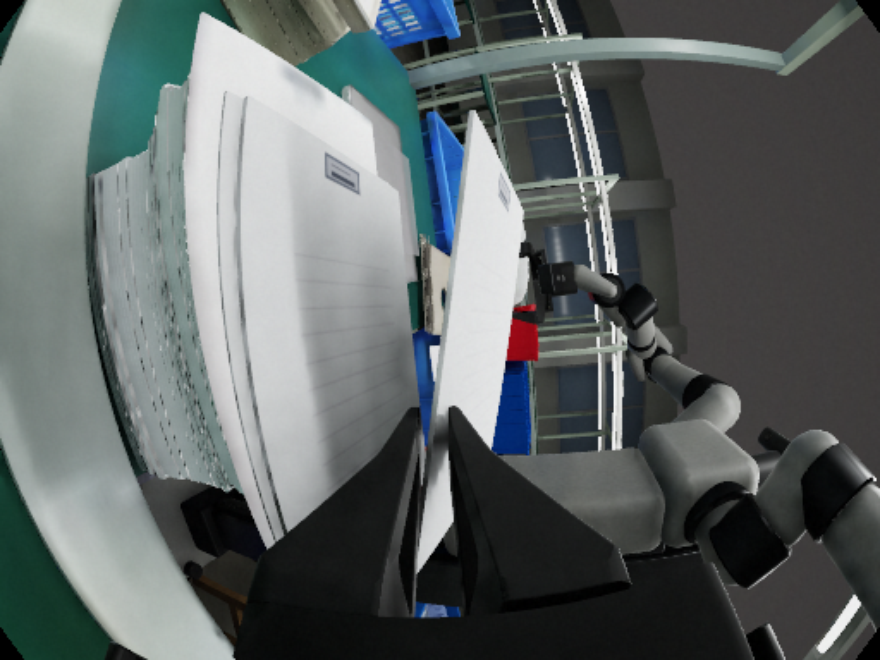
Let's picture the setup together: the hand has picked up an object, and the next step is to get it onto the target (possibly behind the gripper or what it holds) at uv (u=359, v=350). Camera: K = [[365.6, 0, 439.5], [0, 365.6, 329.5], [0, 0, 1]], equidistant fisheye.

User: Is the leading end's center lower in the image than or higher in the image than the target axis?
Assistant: lower
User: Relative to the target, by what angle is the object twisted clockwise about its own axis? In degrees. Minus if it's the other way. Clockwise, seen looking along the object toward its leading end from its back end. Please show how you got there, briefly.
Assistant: Across its leading end, its midline runs from [457, 507] to [503, 174]
Matched to the target, that would run from [460, 503] to [501, 171]
So it's rolled about 3° clockwise
=> +3
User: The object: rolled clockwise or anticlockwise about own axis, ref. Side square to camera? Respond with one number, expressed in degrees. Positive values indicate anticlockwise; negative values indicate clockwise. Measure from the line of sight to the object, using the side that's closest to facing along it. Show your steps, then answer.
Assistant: Across its leading end, its midline runs from [457, 507] to [503, 174]
Square to the camera, that would run from [452, 514] to [506, 181]
So it's rolled about 6° anticlockwise
=> +6
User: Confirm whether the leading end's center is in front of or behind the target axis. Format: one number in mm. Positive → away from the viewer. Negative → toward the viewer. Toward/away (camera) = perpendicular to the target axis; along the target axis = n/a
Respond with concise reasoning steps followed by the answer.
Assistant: Leading end at [482, 348], target at [359, 350]
Gap along the axis ≈ 39.1 mm
Pushed straight on, it lands at [397, 354]
Its miss has a component of 36.7 px away from the viewer
Scale that way ≈ 1.07 px/mm
Offset = 36.7 / 1.07 = 34.3 mm
=> +34.3
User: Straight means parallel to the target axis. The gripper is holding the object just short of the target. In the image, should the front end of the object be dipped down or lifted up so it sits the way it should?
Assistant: down
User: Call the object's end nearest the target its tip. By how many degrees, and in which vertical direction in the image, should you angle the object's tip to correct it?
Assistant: 13° down
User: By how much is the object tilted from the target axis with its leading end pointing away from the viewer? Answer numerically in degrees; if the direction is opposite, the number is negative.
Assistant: +3
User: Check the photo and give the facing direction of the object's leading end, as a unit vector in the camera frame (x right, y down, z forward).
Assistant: [-0.93, -0.14, 0.34]
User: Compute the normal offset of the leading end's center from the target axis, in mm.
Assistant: 34.3 mm
